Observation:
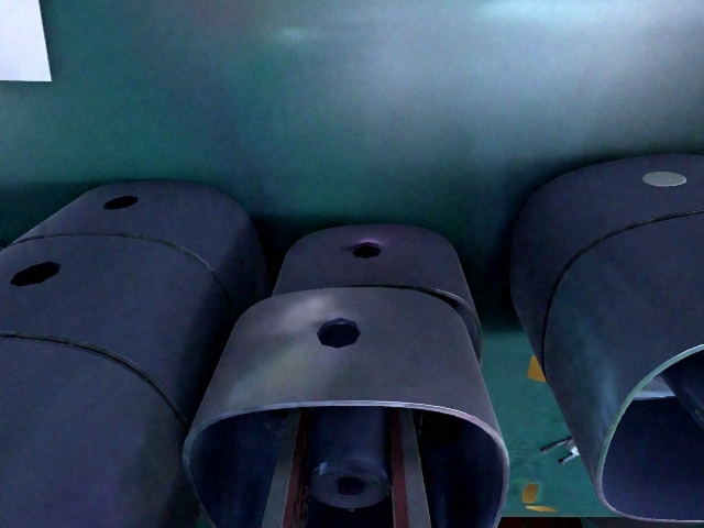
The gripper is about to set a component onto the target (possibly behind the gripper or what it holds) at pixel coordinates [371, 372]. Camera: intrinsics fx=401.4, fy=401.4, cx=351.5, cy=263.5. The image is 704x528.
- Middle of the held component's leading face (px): [352, 379]
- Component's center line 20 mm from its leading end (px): [350, 429]
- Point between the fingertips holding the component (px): [351, 419]
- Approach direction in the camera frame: [0.04, -0.56, 0.83]
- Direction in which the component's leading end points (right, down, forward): [0.03, -0.53, 0.84]
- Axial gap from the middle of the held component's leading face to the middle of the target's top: 8.5 mm
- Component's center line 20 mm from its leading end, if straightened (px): [349, 430]
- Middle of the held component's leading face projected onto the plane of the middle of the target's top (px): [353, 361]
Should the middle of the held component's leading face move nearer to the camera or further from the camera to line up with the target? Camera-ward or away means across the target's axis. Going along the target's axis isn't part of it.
Further
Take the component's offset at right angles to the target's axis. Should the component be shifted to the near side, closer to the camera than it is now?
No
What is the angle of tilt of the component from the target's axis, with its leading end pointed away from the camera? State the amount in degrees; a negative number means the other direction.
+1.9
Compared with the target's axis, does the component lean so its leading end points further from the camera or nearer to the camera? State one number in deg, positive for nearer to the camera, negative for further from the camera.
-1.9
